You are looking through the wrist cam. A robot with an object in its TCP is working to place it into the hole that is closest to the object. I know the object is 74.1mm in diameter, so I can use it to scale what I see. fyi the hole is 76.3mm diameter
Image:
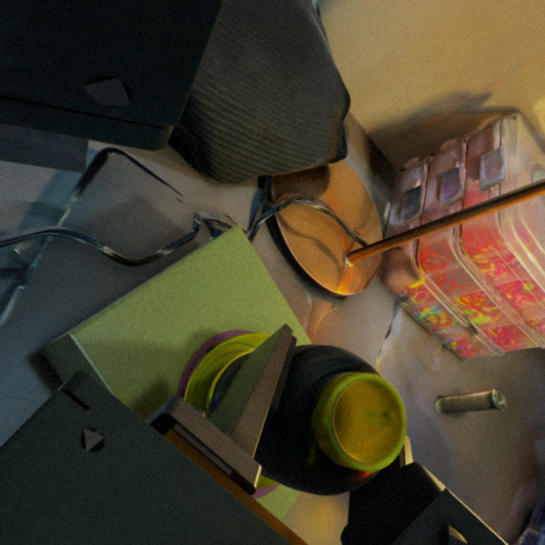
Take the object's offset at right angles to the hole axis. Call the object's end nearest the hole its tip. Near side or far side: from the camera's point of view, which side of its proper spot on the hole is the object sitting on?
Near side

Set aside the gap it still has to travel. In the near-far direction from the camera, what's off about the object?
It's too near the camera.

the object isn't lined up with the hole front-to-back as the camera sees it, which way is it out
forward, toward the camera

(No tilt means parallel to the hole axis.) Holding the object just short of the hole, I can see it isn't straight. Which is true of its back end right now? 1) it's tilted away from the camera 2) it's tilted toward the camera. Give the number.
2

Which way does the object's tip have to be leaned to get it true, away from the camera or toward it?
Toward

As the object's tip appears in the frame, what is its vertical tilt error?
Tip tilted up

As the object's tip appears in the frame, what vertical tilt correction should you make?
Tip tilted down
